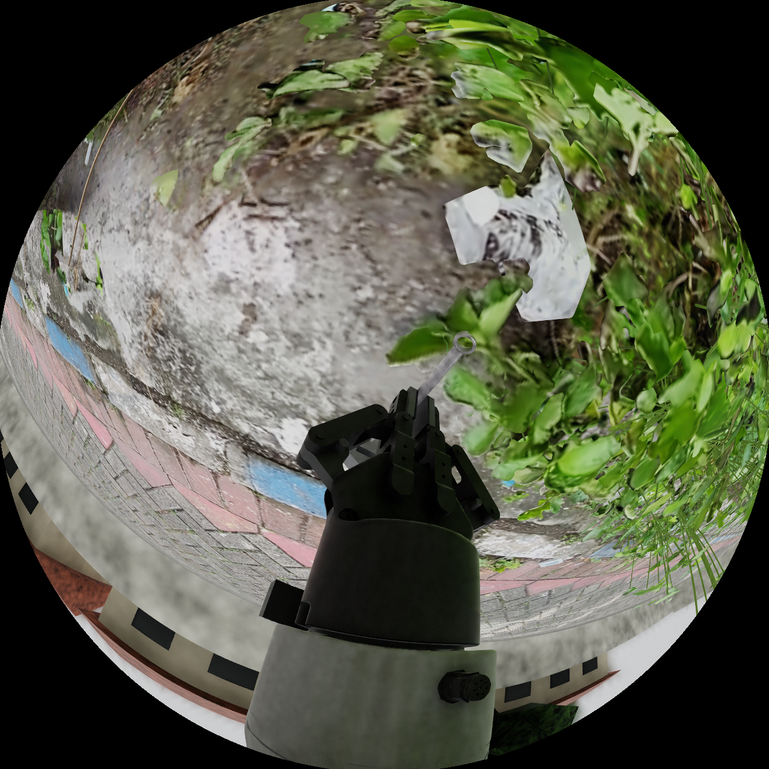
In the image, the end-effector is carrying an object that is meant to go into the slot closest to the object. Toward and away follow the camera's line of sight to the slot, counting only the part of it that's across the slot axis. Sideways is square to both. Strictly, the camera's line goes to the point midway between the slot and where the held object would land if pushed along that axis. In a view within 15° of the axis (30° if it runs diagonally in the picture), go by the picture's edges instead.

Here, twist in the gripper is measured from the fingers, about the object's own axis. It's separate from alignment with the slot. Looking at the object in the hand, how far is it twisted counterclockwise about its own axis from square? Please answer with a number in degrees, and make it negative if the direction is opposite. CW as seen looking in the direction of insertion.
-10
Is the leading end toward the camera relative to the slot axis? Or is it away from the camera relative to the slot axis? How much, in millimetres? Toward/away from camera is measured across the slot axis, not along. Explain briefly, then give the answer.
Leading end at [376, 444], slot at [368, 453]
Gap along the axis ≈ 15.1 mm
Pushed straight in, it lands at [369, 452]
Its miss has a component of 1.6 px away from the camera
Scale that way ≈ 0.7 px/mm
Offset = 1.6 / 0.7 = 2.3 mm
Answer: away, 2.3 mm
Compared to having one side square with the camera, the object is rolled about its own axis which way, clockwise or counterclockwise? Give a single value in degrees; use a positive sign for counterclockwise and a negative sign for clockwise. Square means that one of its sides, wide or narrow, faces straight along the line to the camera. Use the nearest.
10
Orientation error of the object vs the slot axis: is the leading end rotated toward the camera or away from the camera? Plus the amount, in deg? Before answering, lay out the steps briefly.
If it were straight, the object would be seen about 45° from end-on
It's seen about 40° from end-on
Its back end leans 45 - 40 = 5° toward the camera, so its leading end points away from the camera
Answer: away, 5 degrees
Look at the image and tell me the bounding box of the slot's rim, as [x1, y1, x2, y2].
[355, 444, 380, 461]
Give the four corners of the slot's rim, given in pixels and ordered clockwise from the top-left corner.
[357, 444], [380, 456], [378, 461], [355, 450]
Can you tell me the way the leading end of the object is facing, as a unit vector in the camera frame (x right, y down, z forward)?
[-0.45, 0.64, 0.63]
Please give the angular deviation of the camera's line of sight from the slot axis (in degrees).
43 degrees
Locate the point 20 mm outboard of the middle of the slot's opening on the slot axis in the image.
[377, 443]
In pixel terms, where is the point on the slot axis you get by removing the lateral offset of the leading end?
[375, 445]
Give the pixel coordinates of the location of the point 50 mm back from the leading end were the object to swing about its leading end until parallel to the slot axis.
[403, 414]
